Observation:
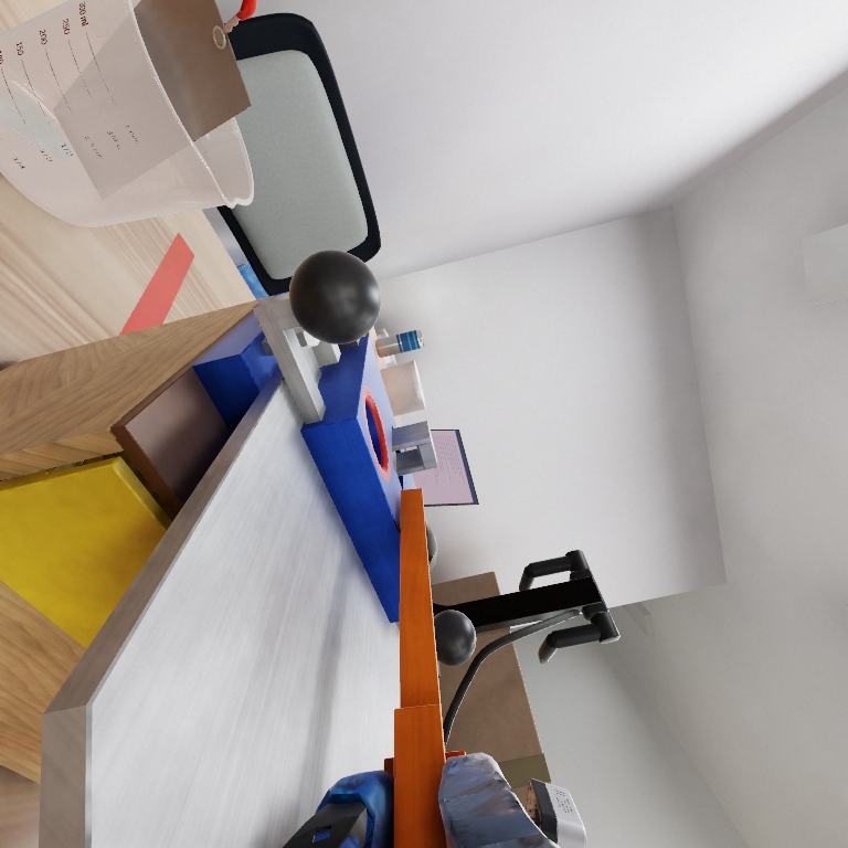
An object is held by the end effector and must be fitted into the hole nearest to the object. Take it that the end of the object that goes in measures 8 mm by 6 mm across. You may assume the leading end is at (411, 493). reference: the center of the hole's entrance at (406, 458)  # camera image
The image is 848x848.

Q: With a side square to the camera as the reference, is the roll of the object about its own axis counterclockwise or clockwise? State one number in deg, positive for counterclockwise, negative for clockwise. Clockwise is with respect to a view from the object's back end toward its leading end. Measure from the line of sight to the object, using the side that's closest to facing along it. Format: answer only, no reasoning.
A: 3
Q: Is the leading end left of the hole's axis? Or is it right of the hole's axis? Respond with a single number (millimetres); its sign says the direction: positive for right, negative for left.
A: 1.2
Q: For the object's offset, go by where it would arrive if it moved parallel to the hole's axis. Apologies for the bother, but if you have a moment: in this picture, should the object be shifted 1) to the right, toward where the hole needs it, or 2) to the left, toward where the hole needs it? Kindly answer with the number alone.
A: 2
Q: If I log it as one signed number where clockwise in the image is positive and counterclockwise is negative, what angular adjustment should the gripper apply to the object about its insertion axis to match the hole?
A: -9°
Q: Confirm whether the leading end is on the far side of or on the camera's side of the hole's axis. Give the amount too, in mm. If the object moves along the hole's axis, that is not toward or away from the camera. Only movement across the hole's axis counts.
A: Camera's side, 0.2 mm
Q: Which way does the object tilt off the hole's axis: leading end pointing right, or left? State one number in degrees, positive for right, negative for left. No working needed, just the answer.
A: 1
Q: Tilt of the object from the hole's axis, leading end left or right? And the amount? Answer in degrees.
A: Right, 1 deg
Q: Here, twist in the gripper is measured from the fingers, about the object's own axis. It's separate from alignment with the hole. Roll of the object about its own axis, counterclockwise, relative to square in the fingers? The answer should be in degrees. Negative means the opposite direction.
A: -8
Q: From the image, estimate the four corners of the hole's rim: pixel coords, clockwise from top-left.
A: (390, 452), (416, 446), (422, 465), (396, 470)
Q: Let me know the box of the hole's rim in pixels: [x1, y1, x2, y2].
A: [390, 446, 422, 470]
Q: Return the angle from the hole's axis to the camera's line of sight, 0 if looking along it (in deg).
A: 35 deg
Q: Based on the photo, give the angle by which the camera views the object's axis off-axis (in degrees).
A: 40 deg
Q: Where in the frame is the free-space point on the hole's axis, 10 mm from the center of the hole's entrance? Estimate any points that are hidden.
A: (407, 473)
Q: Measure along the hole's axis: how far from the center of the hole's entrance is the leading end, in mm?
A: 22.7 mm
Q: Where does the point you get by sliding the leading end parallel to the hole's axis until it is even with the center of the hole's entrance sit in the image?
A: (409, 458)
